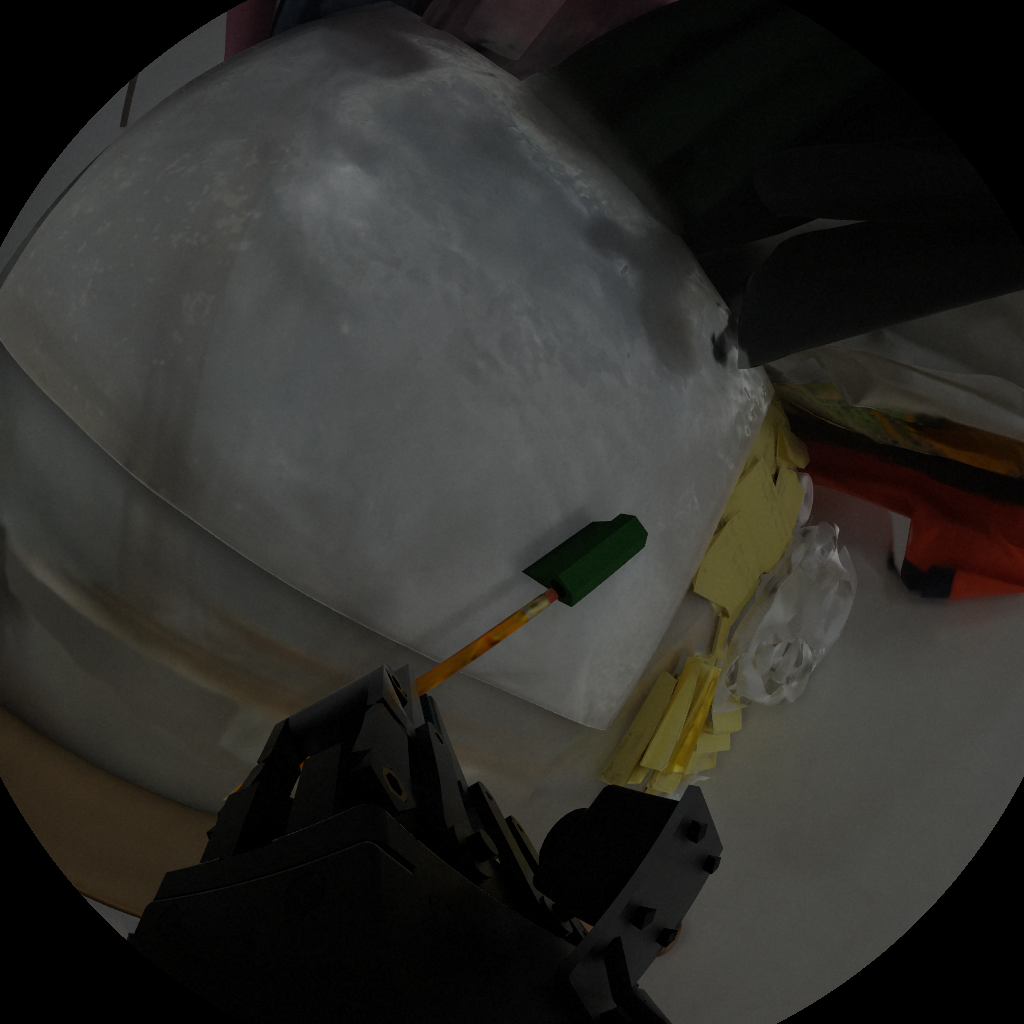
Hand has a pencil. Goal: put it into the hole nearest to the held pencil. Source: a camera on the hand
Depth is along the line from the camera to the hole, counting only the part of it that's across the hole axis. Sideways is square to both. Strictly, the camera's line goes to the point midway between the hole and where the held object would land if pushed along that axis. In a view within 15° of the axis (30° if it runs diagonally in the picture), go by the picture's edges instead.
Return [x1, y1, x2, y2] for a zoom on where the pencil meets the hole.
[490, 560, 590, 660]
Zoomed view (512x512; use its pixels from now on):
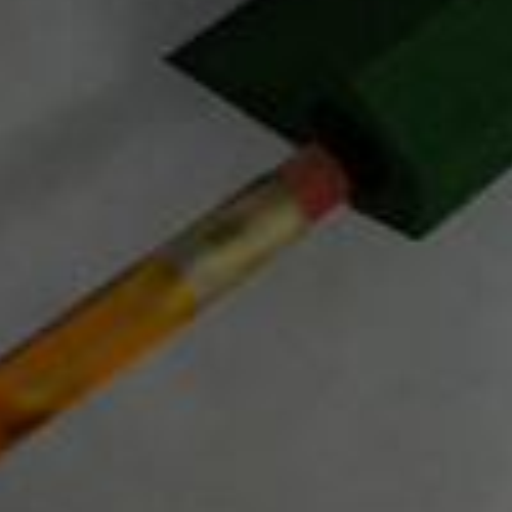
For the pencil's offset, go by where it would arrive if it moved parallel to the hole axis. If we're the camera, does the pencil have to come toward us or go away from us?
toward us
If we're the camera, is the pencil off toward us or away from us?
away from us
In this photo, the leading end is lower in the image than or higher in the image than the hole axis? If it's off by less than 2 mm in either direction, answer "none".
none
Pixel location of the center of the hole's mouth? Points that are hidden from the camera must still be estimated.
(349, 146)
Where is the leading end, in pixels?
(332, 166)
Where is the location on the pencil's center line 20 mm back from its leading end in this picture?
(164, 289)
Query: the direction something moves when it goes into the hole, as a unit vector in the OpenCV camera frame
[0.79, -0.49, 0.37]
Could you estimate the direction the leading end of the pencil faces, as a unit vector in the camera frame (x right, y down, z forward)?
[0.79, -0.48, 0.39]
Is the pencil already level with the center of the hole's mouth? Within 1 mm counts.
Yes
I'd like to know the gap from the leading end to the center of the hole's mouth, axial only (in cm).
0.02
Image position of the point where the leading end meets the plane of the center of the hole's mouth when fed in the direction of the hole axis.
(333, 165)
